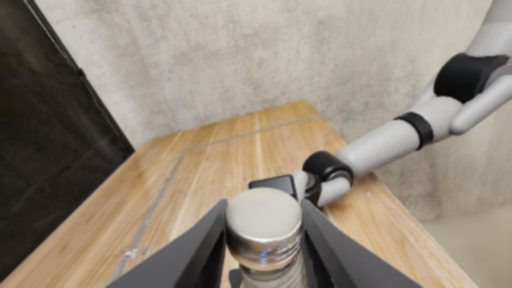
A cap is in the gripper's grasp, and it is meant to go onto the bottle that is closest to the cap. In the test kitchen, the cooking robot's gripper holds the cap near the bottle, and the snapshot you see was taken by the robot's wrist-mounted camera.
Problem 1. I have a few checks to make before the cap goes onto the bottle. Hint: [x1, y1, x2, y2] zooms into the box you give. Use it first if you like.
[200, 148, 340, 288]
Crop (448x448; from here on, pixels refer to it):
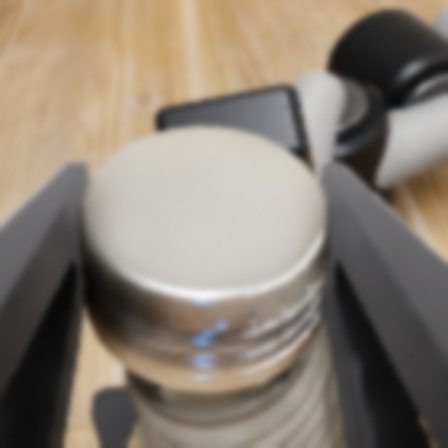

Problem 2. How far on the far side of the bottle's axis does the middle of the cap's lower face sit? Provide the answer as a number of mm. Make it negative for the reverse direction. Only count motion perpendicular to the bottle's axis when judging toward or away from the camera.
-0.7

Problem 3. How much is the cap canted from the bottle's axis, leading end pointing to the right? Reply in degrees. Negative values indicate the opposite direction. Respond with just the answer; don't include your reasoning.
-13.7

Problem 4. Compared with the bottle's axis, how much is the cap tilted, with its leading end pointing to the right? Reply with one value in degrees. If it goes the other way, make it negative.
-13.7
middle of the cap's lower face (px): [203, 279]
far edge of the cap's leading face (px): [177, 198]
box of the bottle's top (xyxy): [119, 242, 313, 418]
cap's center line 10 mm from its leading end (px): [204, 232]
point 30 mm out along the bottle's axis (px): [168, 185]
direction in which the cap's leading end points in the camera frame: [0.01, 0.90, 0.43]
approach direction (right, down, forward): [0.25, 0.87, 0.42]
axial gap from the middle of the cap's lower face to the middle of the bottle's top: 10.2 mm
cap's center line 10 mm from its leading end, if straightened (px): [188, 234]
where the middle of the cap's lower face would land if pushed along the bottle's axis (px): [218, 321]
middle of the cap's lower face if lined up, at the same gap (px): [199, 277]
